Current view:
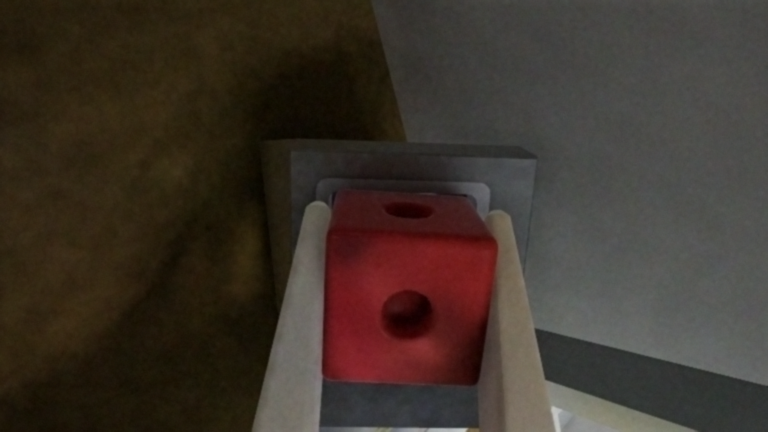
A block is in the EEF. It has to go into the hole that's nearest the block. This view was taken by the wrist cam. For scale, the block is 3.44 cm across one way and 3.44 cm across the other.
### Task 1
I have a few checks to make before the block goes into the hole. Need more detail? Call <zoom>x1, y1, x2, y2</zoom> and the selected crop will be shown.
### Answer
<zoom>280, 140, 540, 400</zoom>
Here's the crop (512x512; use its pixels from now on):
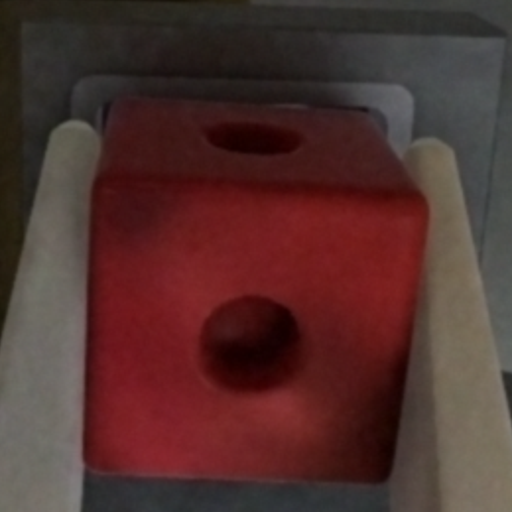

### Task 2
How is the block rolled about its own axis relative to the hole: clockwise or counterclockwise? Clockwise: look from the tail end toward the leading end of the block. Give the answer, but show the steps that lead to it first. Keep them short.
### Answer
Across its leading end, its midline runs from (106, 215) to (357, 229)
Matched to the hole, that would run from (106, 219) to (358, 226)
So it's rolled about 2° clockwise
=> clockwise

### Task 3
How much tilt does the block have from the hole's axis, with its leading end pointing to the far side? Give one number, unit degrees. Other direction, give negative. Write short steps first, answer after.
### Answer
Leading end at (232, 222)
30 mm back along its center line: (247, 326)
If it were straight, that would be at (249, 321)
The difference has a component of 4.5 px to the far side
At about 8.52 px/mm, that's 4.5 / 8.52 = 0.5 mm
Its tail end leans asin(0.5 / 30) = 1° that way, so its leading end points to the near side
=> -1

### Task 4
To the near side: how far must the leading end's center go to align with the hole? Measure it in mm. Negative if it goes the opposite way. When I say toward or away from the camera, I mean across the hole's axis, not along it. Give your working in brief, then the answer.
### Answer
Leading end at (232, 222), hole at (236, 241)
Gap along the axis ≈ 1.0 mm
Pushed straight in, it lands at (232, 220)
Its miss has a component of 21.7 px to the near side
Scale that way ≈ 6.87 px/mm
Offset = 21.7 / 6.87 = 3.2 mm
=> -3.2

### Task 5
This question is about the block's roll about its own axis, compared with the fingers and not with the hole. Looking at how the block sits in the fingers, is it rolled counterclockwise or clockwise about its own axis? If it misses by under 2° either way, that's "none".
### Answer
none
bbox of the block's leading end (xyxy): [101, 92, 372, 341]
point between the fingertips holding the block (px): (247, 157)
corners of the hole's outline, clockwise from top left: (95, 99), (390, 107), (365, 371), (93, 366)
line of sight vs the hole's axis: 22°
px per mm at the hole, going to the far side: 6.8
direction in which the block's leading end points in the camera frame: [-0.03, -0.30, 0.95]
